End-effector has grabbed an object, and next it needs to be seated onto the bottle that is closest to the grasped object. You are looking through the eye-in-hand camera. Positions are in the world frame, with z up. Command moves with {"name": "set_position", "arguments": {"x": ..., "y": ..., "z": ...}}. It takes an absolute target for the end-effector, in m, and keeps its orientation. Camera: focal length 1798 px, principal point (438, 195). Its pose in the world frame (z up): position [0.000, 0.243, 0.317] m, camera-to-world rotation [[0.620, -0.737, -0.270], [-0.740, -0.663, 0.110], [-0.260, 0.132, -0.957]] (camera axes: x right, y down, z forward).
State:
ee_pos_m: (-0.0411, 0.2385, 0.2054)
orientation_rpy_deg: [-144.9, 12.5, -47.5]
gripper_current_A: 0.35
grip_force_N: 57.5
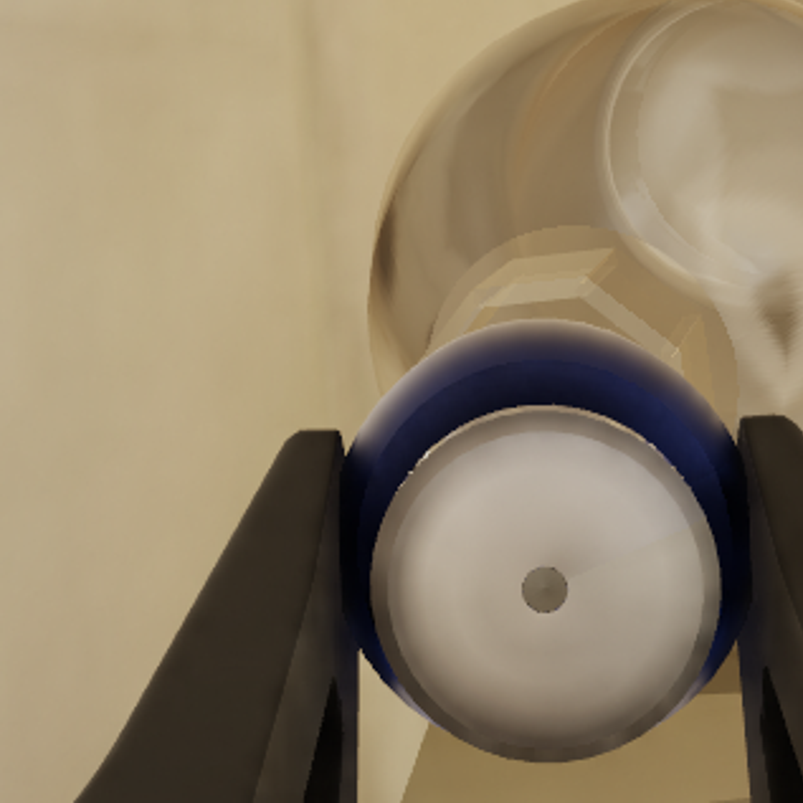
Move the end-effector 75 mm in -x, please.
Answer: {"name": "set_position", "arguments": {"x": -0.1161, "y": 0.2385, "z": 0.2054}}

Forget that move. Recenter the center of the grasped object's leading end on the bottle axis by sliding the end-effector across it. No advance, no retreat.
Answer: {"name": "set_position", "arguments": {"x": -0.0372, "y": 0.2422, "z": 0.2054}}
